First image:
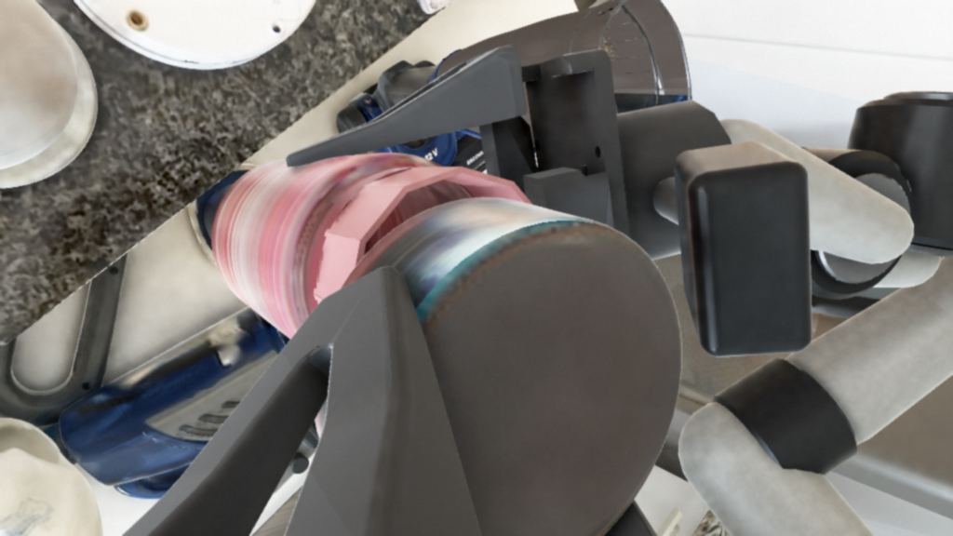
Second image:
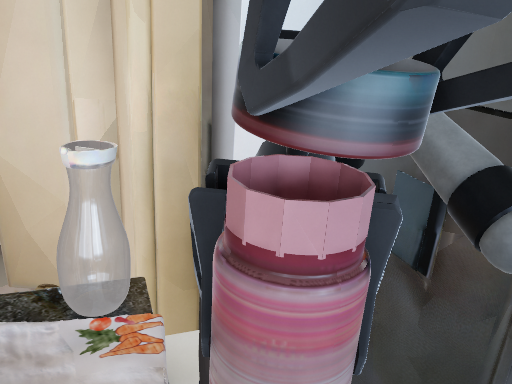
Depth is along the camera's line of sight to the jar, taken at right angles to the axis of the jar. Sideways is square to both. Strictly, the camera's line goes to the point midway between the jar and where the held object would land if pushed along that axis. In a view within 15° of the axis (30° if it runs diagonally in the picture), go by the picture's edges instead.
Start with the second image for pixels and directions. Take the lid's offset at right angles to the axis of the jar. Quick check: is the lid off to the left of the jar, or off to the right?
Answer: It's off to the right.
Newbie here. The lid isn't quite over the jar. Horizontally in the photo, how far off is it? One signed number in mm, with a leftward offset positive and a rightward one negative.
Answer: -7 mm
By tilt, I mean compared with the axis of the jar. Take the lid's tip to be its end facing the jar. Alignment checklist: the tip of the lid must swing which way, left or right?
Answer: right
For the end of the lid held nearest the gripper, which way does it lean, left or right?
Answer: right
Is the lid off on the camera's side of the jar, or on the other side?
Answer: the camera's side
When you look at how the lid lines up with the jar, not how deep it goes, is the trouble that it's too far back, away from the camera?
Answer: No
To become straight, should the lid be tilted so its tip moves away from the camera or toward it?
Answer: It should be tilted so its tip moves toward the camera.
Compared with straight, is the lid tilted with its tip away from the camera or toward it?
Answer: It's tilted with its tip away from the camera.
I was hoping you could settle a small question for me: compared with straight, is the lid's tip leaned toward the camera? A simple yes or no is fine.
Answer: No
